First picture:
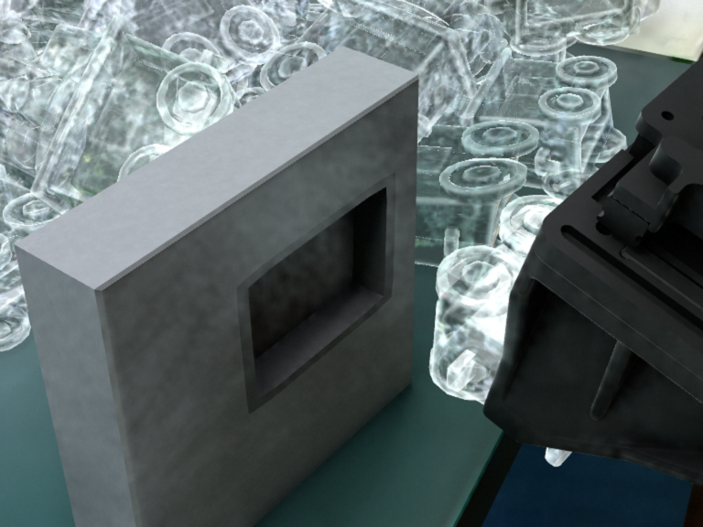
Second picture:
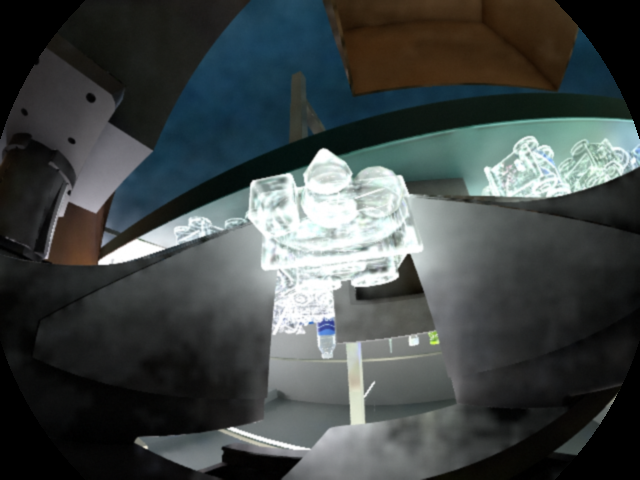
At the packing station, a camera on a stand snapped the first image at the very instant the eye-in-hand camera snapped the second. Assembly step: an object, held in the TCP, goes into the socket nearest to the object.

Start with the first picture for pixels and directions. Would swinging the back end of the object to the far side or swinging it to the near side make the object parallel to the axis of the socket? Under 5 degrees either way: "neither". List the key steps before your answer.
If it were straight, the object would be seen about 65° from end-on
It's seen about 68° from end-on
Its back end leans 68 - 65 = 3° to the far side, so its leading end points to the near side
So: neither

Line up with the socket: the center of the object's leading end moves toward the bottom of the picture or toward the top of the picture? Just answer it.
Down

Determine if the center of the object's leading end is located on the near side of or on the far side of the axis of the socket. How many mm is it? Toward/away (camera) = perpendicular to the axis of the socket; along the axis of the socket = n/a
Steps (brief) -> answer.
The first picture: leading end at (470, 277), socket at (323, 291)
The second picture: leading end at (344, 259), socket at (394, 267)
Let g be the gap along the axis, d the offset away from the first picture's camera, and s the offset downward in the first picture
s ≈ -19.3 mm
In the first picture it looks 32.3 mm out along the axis: 0.86 g + 0.51 d + 0.02 s = 32.3
In the second picture it looks -24.0 mm across the axis (right is positive): -1.0 d + 0.04 s = -24.0
Solving: g = 24.2 mm, d = 23.2 mm
So: Far side, 23.2 mm

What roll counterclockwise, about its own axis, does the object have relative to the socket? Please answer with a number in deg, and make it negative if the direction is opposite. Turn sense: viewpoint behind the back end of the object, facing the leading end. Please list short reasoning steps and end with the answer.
Across its leading end, its midline runs from (428, 316) to (510, 241)
Matched to the socket, that would run from (428, 314) to (510, 242)
So it's rolled about 2° counterclockwise
So: 2
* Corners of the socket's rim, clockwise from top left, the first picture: (247, 285), (386, 183), (386, 296), (257, 402)
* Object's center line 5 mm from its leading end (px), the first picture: (486, 285)
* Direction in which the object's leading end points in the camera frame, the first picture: [-0.78, -0.43, 0.45]
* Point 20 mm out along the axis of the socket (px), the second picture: (399, 259)
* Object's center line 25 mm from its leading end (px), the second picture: (339, 240)
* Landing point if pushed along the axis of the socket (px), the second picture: (346, 268)
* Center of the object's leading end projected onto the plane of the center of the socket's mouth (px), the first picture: (395, 242)
